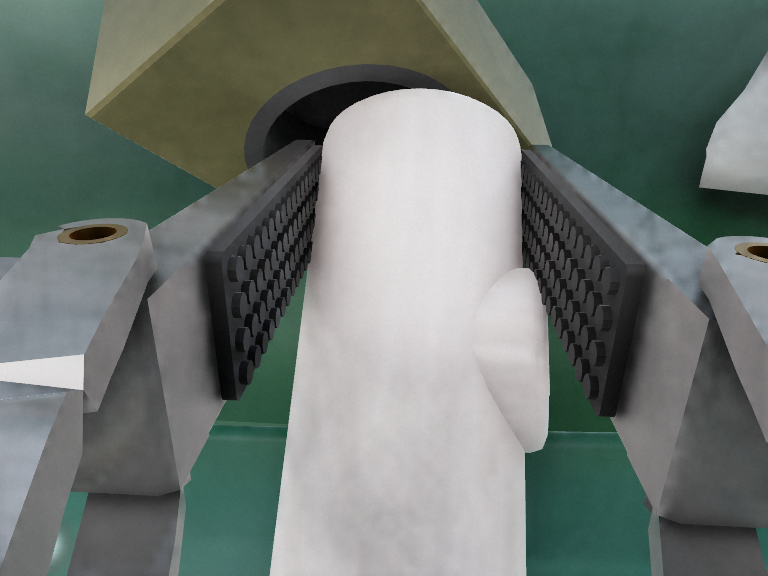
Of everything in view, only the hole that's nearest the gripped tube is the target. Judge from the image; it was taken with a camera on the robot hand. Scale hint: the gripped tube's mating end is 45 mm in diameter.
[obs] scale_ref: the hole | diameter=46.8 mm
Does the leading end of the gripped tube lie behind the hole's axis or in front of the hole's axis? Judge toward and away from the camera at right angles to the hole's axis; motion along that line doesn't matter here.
in front
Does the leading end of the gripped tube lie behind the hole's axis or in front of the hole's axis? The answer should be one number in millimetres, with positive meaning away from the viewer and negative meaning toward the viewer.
-5
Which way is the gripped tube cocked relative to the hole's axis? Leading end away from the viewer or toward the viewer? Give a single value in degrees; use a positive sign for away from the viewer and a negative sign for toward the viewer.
-7
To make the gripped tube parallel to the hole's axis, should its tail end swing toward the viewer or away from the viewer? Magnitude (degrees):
toward, 7°
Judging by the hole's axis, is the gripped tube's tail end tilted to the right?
no
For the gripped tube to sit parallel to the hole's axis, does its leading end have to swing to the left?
yes
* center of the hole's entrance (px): (360, 156)
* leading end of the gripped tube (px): (421, 146)
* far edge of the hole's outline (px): (372, 210)
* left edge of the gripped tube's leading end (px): (329, 145)
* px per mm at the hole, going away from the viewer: 2.7
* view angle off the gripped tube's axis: 56°
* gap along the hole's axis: 4 mm
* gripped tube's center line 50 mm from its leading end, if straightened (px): (457, 346)
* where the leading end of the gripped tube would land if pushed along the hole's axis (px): (418, 131)
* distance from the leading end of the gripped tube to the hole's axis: 16 mm
